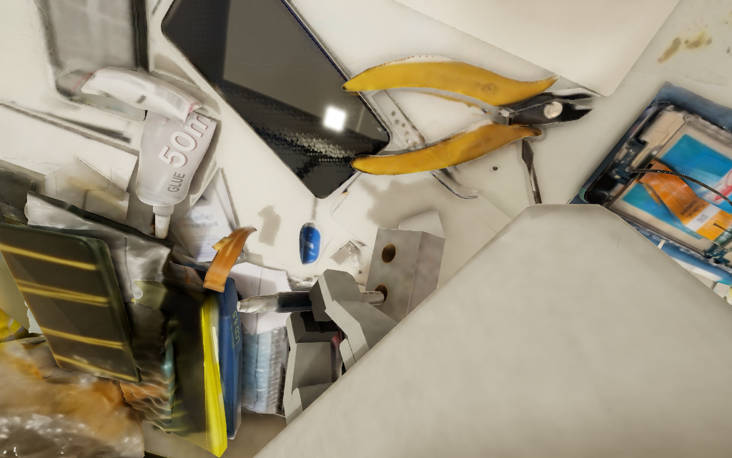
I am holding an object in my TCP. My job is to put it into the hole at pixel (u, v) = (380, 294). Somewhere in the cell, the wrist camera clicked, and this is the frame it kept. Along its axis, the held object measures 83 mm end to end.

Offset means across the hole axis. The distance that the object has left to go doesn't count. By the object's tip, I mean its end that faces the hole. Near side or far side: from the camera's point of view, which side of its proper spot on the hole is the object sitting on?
Near side
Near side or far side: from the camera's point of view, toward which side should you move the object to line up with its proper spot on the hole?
Far side
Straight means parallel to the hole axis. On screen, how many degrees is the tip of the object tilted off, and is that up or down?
6°, up
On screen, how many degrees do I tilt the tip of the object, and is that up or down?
6°, down
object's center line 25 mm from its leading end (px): (349, 299)
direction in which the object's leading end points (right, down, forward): [0.70, 0.13, 0.70]
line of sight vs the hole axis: 47°
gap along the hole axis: 11 mm
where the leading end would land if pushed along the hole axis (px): (393, 299)
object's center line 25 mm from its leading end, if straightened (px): (346, 294)
